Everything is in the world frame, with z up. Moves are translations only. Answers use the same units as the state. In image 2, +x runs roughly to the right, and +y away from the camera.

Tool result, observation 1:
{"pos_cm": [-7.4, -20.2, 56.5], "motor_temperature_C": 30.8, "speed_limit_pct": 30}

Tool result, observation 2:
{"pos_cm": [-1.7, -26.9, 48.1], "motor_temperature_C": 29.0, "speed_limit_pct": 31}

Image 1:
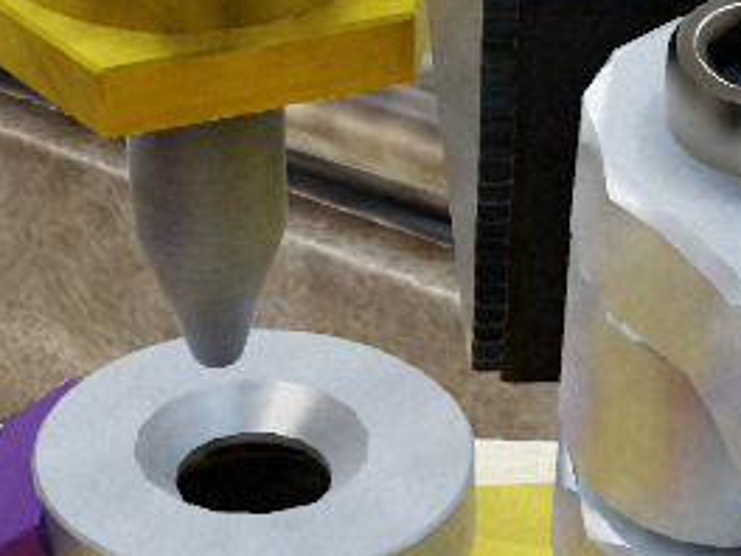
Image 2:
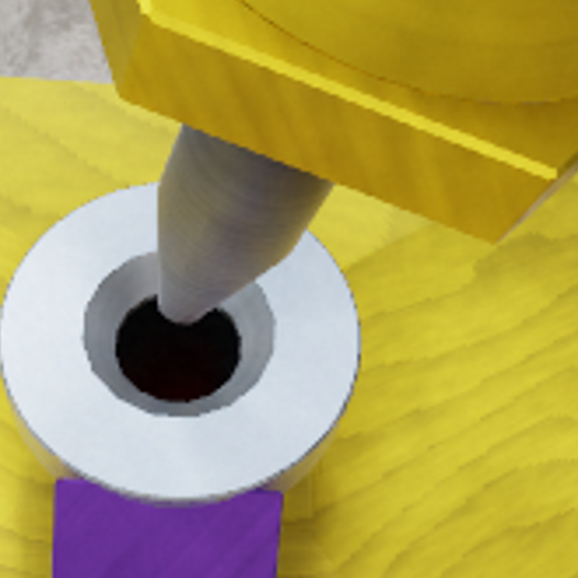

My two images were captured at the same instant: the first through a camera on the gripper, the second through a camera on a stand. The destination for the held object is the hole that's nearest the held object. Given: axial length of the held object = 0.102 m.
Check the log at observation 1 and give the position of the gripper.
[-7.4, -20.2, 56.5]
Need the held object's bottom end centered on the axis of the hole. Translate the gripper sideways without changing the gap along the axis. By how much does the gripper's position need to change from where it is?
[0.0, 0.2, 0.0]
